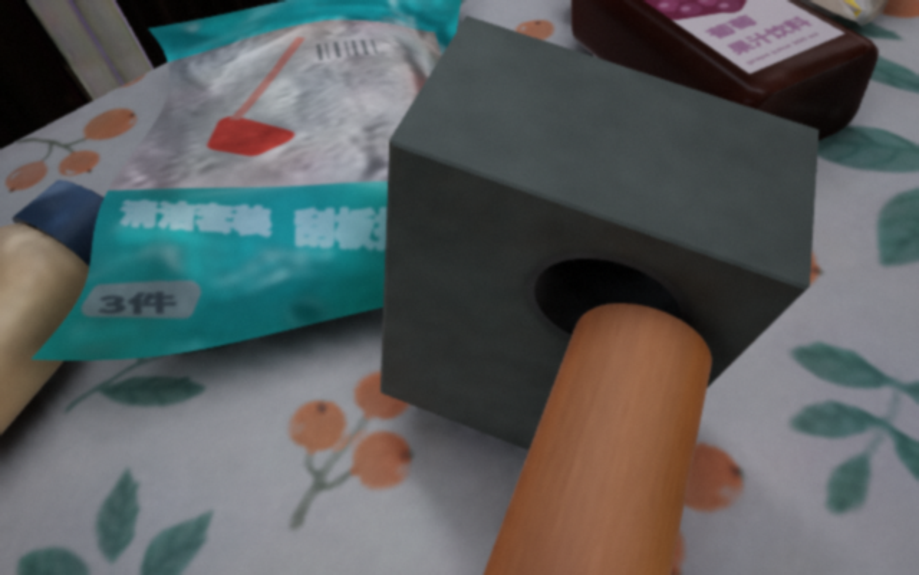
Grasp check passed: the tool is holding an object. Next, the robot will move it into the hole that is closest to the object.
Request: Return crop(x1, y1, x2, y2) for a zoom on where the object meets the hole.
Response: crop(410, 75, 910, 575)
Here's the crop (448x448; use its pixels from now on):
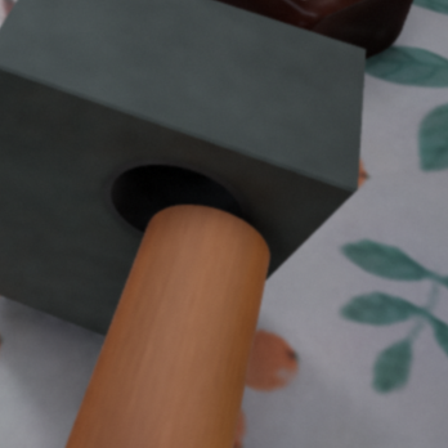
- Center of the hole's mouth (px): (174, 207)
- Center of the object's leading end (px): (207, 241)
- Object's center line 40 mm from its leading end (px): (157, 414)
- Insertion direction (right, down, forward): [0.34, -0.76, 0.55]
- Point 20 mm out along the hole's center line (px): (152, 285)
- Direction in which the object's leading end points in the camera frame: [0.38, -0.74, 0.55]
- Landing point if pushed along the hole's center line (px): (209, 230)

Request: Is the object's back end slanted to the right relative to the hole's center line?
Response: No

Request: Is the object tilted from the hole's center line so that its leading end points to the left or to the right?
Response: Right

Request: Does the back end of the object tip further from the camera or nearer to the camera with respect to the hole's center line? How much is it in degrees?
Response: Nearer, 1°

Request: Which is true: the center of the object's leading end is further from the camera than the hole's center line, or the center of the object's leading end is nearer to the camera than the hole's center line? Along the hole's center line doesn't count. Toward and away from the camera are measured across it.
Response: Further

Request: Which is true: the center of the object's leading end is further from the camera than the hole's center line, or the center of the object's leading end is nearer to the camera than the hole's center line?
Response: Further
